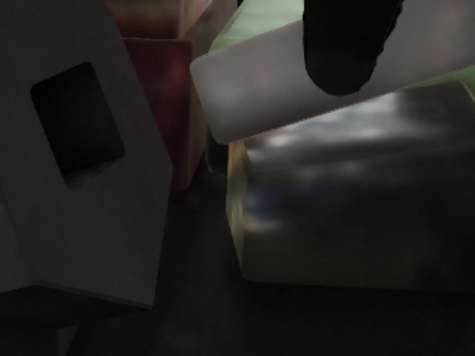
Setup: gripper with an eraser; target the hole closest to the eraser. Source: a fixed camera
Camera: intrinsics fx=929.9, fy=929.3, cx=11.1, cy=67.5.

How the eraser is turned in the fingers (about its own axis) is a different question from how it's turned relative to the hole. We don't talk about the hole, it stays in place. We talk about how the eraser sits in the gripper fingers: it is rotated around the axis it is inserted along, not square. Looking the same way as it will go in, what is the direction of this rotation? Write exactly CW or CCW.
CW

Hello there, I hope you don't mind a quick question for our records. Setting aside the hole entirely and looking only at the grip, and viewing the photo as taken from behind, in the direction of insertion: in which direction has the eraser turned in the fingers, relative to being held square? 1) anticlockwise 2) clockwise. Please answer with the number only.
2

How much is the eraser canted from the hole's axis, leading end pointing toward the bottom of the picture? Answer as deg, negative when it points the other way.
0.8

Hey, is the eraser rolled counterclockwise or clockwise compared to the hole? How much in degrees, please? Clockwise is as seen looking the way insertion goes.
Clockwise, 10.1°

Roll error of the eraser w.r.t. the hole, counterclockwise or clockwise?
Clockwise

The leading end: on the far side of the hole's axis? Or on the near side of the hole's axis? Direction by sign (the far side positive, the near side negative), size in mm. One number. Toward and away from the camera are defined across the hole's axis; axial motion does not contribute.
6.0

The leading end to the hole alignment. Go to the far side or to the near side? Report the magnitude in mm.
Near side, 6.0 mm
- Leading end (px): [215, 102]
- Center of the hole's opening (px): [80, 123]
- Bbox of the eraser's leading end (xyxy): [180, 61, 246, 149]
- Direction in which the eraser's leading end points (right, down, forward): [-0.79, 0.33, 0.52]
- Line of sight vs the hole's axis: 61.7°
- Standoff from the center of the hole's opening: 20.3 mm
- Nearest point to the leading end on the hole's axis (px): [193, 84]
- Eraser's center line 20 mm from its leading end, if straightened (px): [341, 61]
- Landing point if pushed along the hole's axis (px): [104, 138]
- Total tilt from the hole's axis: 0.8°
